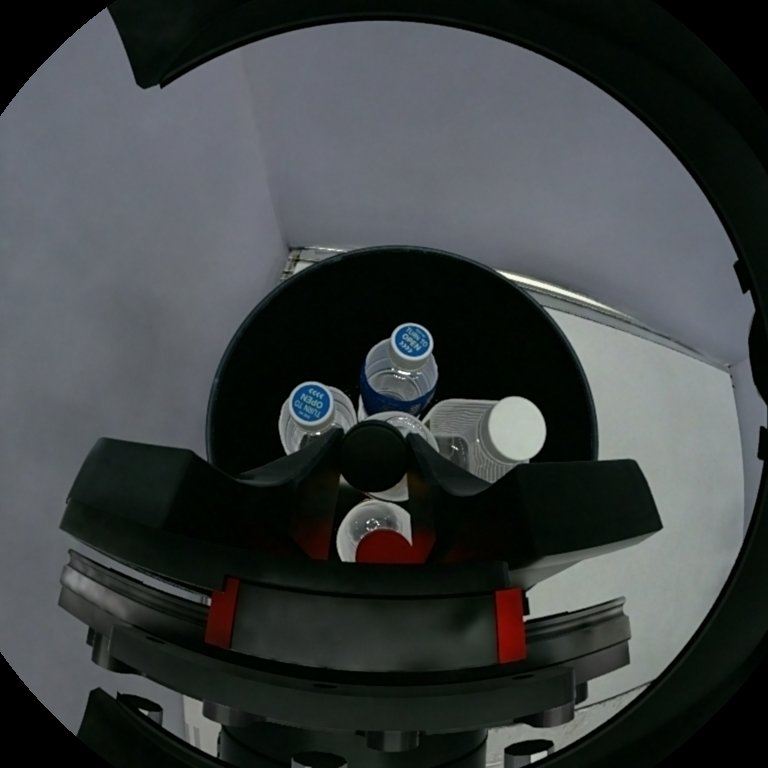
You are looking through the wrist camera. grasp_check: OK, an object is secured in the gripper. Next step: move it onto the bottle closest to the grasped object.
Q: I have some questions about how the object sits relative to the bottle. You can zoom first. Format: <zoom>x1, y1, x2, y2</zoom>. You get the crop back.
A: <zoom>250, 360, 430, 540</zoom>
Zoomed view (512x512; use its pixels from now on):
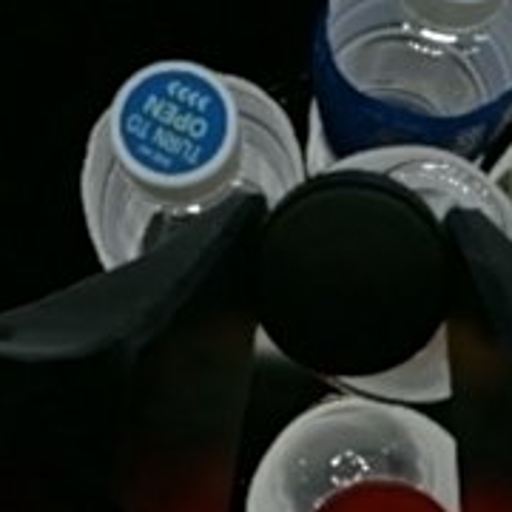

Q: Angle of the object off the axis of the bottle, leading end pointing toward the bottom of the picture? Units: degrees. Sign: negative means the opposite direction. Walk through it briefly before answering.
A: Leading end at (352, 264)
10 mm back along its center line: (349, 281)
If it were straight, that would be at (354, 254)
The difference has a component of 26.3 px toward the bottom of the picture
At about 6.87 px/mm, that's 26.3 / 6.87 = 3.8 mm
Its back end leans asin(3.8 / 10) = 22° that way, so its leading end points toward the top of the picture
Answer: -22

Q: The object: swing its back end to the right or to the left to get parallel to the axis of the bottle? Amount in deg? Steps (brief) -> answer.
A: Leading end at (352, 264)
10 mm back along its center line: (349, 281)
If it were straight, that would be at (354, 254)
The difference has a component of 4.1 px to the left
At about 6.98 px/mm, that's 4.1 / 6.98 = 0.6 mm
Its back end leans asin(0.6 / 10) = 3° that way, so its leading end points to the right
Answer: 3 degrees right

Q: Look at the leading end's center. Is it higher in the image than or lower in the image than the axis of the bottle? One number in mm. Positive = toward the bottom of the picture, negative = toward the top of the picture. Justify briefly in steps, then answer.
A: Leading end at (352, 264), bottle at (434, 226)
Gap along the axis ≈ 20.9 mm
Pushed straight on, it lands at (348, 281)
Its miss has a component of 55.8 px toward the bottom of the picture
Scale that way ≈ 5.53 px/mm
Offset = 55.8 / 5.53 = 10.1 mm
Answer: 10.1

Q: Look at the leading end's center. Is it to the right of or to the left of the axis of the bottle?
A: left

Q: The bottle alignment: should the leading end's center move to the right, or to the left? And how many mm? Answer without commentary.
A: 15.4 mm right
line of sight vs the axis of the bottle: 13 degrees
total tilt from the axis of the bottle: 23 degrees
